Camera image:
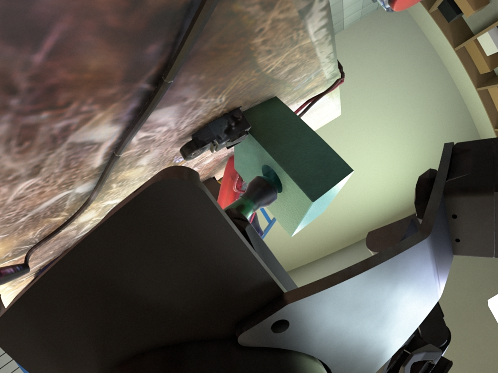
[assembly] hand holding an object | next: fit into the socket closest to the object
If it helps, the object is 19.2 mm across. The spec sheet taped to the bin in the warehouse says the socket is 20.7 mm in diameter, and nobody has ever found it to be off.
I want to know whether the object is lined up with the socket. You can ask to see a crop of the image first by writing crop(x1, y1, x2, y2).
crop(210, 140, 310, 240)
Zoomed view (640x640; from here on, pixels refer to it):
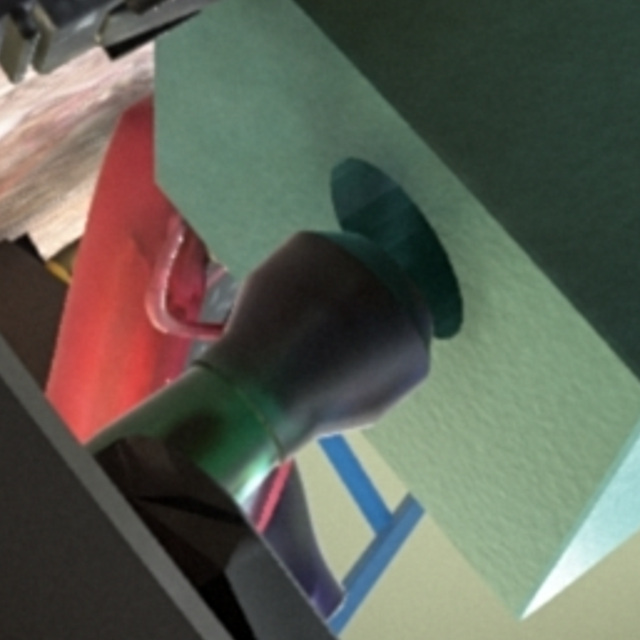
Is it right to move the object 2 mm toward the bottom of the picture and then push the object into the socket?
Not yet. That move goes the wrong way. Swing the object's rear end 7° toward the top of the picture, pivoting on its leading end. Move the object 2 mm toward the top of the picture. Then slide it straight in.
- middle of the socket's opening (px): (395, 249)
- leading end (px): (383, 286)
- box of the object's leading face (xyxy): [326, 221, 442, 349]
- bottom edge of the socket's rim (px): (452, 338)
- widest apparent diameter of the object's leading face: 161 px
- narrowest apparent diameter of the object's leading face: 60 px
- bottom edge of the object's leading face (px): (435, 348)
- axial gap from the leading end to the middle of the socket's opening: 3 mm
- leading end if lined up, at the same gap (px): (369, 266)
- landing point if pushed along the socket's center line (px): (409, 269)
